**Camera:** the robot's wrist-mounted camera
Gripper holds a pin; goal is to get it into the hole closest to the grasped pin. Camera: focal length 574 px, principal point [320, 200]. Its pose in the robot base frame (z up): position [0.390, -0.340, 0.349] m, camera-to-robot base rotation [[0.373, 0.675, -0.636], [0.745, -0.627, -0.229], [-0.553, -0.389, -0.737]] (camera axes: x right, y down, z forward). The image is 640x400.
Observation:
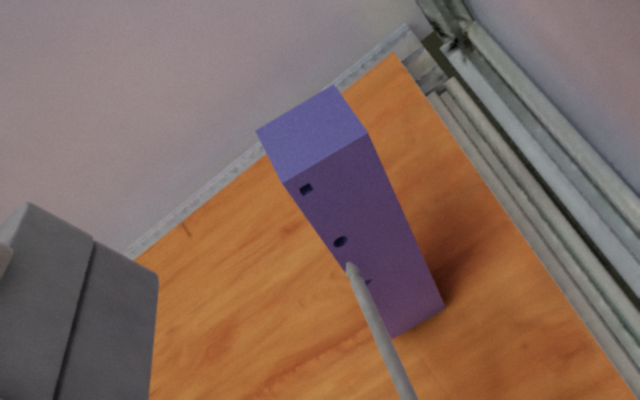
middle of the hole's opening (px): [340, 241]
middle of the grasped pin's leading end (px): [348, 263]
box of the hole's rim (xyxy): [333, 236, 347, 247]
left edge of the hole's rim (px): [333, 245]
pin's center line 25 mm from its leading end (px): [367, 304]
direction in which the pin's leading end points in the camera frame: [-0.27, -0.61, 0.74]
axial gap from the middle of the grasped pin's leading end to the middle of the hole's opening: 19.1 mm
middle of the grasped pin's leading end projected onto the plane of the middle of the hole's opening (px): [332, 232]
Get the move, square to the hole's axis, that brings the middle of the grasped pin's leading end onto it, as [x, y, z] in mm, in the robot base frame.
[0.0, -1.5, -9.7]
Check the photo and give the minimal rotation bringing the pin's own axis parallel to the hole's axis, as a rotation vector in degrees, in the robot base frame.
[0, 9, 1]
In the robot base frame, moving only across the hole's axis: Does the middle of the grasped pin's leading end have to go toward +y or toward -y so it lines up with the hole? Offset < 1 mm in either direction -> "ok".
-y
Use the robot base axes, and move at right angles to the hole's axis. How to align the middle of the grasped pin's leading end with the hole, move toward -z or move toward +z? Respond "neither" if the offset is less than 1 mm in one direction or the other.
-z
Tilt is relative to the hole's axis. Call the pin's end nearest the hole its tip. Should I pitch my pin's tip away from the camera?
No.
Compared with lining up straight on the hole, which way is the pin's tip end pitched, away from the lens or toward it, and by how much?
Away from the lens, 8.4°
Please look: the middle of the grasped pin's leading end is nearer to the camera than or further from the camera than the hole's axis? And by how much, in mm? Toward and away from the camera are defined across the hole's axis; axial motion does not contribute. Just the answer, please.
9.7 mm nearer
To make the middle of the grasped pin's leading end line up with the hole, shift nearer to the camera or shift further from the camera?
further
